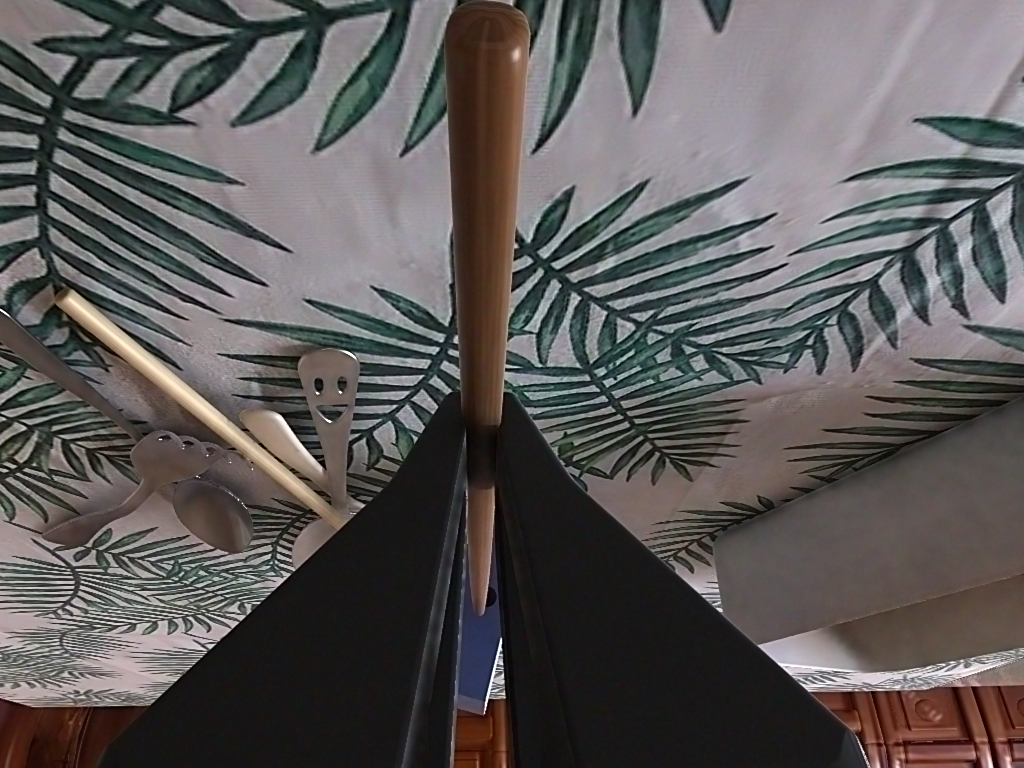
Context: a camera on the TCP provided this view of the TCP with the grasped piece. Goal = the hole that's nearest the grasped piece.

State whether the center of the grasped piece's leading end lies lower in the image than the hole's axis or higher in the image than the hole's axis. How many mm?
lower, 6.2 mm
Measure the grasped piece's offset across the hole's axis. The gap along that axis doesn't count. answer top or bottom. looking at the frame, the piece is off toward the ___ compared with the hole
bottom
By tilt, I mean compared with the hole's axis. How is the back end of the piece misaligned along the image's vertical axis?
Tilted down
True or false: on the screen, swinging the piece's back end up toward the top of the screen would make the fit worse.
False
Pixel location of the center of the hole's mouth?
(486, 596)
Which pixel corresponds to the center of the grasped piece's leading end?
(478, 611)
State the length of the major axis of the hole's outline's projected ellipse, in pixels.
22 px
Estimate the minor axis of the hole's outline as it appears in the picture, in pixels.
21 px
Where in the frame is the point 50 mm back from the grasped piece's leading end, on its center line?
(479, 579)
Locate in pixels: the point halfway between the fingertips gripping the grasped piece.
(481, 421)
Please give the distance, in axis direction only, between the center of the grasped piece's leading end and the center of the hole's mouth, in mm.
4.9 mm
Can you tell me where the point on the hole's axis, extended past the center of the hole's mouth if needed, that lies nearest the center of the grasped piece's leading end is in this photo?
(486, 592)
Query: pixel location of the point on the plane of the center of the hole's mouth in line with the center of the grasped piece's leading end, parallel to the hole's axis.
(478, 614)
